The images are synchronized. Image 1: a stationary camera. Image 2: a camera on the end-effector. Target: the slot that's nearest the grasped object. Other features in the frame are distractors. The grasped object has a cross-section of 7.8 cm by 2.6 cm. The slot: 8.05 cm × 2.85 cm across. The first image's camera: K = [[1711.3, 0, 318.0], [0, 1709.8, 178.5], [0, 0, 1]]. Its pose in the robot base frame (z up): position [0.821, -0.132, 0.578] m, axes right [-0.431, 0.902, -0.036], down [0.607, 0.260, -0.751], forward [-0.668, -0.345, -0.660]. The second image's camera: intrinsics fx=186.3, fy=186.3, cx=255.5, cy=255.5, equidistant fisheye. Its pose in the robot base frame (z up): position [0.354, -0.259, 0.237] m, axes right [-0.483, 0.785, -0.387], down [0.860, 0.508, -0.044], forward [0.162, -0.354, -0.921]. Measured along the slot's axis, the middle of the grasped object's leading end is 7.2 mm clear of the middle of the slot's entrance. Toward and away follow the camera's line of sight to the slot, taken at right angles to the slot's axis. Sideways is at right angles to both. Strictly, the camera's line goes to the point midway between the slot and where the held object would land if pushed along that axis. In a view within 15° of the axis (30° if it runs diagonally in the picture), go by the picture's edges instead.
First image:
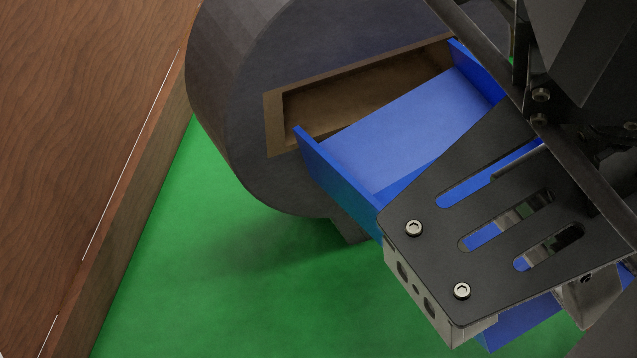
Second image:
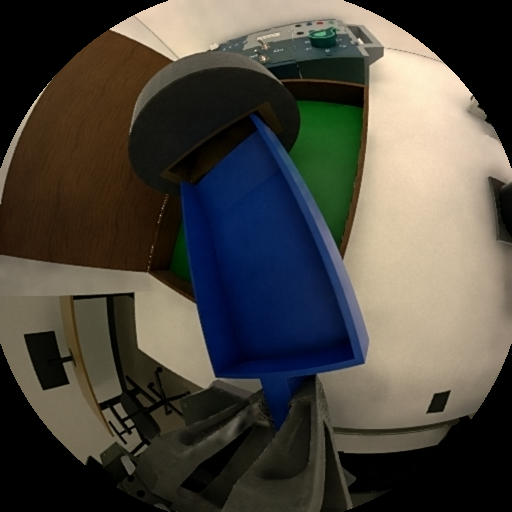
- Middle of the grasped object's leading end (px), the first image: [381, 106]
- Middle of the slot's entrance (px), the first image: [372, 90]
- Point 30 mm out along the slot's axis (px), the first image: [406, 131]
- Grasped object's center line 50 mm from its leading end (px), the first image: [443, 159]
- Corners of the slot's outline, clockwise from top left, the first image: [281, 92], [458, 34], [457, 88], [285, 146]
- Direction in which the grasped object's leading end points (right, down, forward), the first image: [-0.45, -0.44, 0.77]
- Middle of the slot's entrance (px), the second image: [218, 149]
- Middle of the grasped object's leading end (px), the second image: [224, 157]
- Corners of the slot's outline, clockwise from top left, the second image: [168, 170], [258, 109], [272, 133], [191, 182]
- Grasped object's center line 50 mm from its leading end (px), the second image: [239, 208]
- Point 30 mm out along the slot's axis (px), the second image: [228, 178]
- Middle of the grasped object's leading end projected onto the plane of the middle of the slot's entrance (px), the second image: [222, 151]
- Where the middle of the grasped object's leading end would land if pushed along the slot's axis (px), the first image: [373, 97]
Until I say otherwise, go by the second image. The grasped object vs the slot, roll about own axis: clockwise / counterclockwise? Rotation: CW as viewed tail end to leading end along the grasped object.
Counterclockwise
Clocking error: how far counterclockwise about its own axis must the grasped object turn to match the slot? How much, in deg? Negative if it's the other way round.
-11
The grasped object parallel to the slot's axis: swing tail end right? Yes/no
Yes
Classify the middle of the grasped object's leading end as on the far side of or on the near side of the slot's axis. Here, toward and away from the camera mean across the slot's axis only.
Far side
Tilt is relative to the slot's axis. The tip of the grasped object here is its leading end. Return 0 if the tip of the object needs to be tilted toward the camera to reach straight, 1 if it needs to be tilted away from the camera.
0
